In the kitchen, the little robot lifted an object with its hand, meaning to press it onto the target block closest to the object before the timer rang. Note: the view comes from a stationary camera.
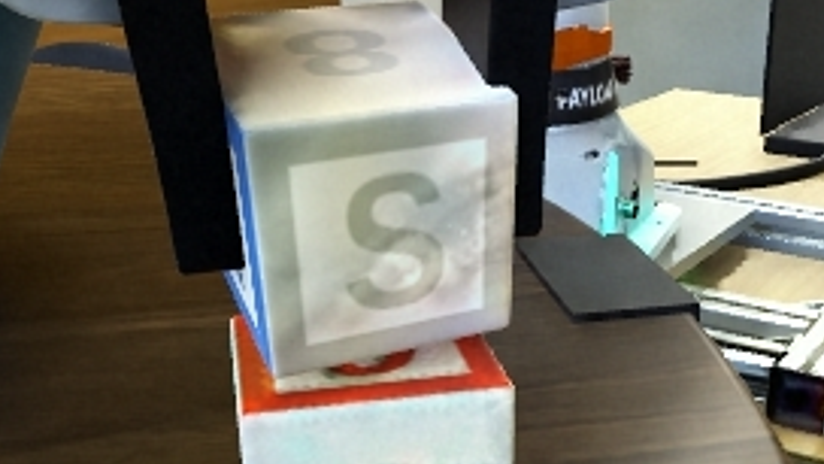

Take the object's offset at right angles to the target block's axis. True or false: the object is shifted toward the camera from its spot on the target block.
False
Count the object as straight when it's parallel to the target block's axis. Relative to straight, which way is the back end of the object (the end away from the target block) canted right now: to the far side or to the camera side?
Camera side
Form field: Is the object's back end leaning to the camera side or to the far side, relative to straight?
The back end leans 14° to the camera side.
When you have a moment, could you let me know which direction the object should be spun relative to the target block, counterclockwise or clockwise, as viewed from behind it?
Clockwise
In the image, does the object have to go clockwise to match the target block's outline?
Yes.
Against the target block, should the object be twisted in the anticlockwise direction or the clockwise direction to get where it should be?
clockwise
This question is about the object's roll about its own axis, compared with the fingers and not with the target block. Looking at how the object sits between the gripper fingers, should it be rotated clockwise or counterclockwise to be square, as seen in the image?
Clockwise
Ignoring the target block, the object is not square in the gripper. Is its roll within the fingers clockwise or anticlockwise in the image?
Anticlockwise
